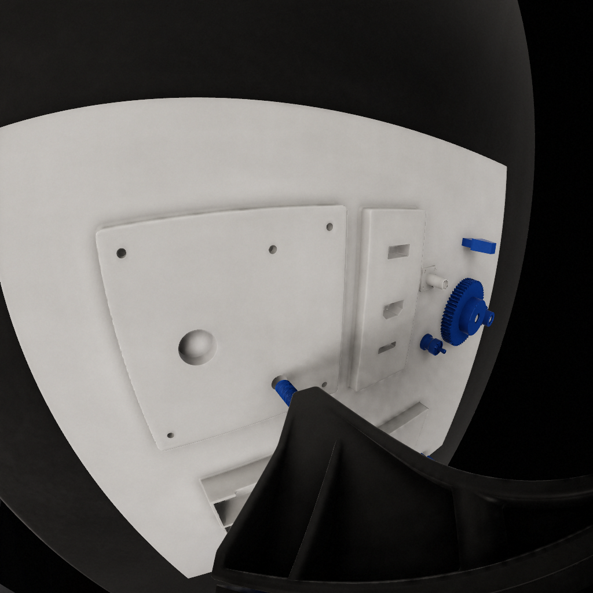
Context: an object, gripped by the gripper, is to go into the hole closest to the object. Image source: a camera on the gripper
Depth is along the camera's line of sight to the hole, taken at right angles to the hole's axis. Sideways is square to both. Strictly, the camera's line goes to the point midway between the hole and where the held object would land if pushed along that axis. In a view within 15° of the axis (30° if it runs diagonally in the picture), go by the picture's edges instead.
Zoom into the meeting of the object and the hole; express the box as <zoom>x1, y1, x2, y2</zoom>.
<zoom>220, 320, 320, 420</zoom>
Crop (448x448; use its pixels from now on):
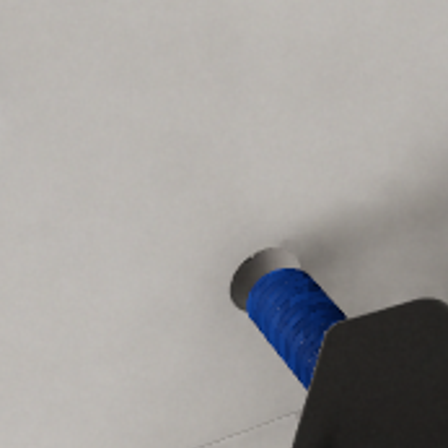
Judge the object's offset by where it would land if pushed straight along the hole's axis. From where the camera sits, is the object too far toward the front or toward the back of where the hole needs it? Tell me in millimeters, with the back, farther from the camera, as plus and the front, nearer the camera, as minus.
-5.3 mm
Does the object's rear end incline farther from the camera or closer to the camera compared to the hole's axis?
Closer
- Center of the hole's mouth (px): (265, 281)
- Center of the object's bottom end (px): (280, 297)
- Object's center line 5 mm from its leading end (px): (299, 319)
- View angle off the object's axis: 38.4 degrees
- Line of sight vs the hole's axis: 44.5 degrees
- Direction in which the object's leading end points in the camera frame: [-0.43, -0.22, 0.87]
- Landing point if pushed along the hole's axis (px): (244, 255)
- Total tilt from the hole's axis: 7.0 degrees
